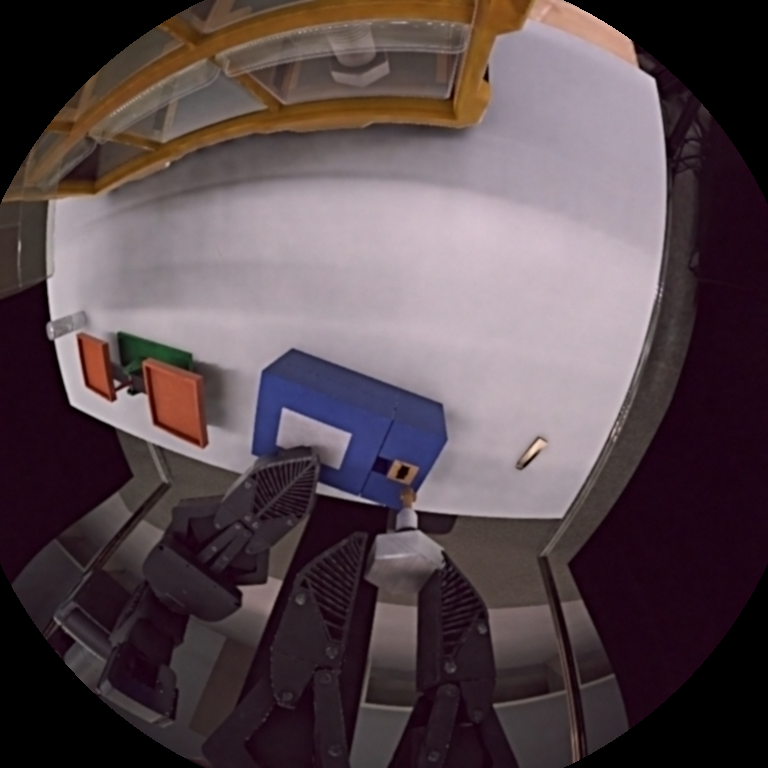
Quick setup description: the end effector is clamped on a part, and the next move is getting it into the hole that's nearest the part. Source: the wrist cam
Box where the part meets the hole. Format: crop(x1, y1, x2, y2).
crop(370, 430, 470, 530)
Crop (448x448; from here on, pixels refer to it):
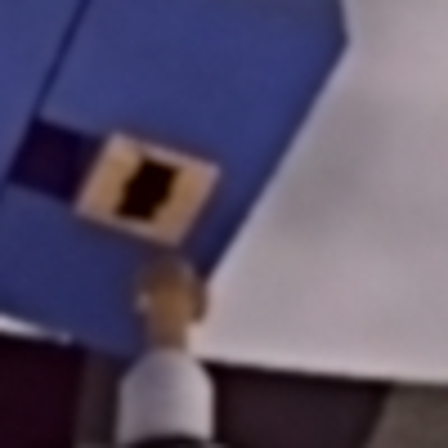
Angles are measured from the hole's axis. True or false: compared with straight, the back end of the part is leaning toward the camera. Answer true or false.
true
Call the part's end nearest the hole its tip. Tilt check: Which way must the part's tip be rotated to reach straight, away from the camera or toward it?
The tip must be rotated 4.7° toward the camera.
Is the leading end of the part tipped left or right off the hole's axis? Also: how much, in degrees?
Left, 1.2 degrees
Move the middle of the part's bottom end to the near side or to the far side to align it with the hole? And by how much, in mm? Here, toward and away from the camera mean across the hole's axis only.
Near side, 4 mm
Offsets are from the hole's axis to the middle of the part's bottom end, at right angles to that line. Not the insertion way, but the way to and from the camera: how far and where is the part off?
4 mm too far from the camera
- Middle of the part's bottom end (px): (171, 260)
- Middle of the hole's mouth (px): (146, 192)
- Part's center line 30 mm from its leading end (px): (166, 397)
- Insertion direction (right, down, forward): [0.11, -0.39, 0.91]
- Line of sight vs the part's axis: 39.0 degrees
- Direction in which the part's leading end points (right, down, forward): [0.09, -0.32, 0.94]
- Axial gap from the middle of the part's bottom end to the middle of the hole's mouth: 11 mm
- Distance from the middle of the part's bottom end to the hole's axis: 6 mm
